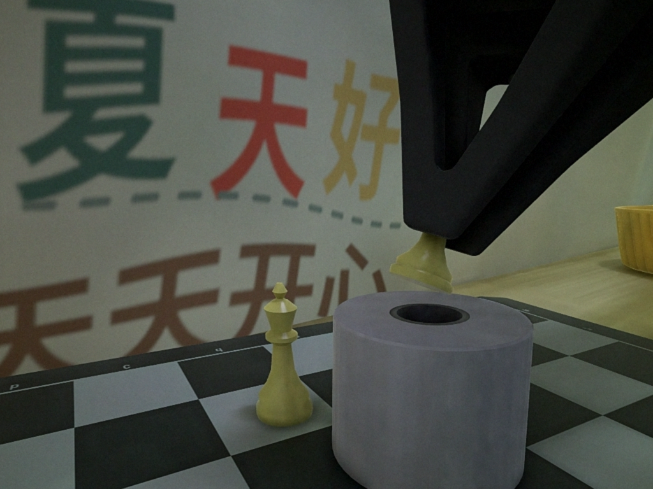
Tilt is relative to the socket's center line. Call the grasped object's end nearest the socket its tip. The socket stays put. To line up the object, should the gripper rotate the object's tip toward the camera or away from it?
Rotate the tip 17° away from the camera.
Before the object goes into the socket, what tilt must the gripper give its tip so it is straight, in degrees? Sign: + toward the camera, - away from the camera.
-17°
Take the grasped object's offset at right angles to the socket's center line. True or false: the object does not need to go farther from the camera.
False
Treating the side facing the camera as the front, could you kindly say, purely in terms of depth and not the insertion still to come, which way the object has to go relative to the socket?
Toward the back
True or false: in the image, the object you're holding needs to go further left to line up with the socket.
False
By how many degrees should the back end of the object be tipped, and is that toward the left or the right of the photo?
17°, toward the left.
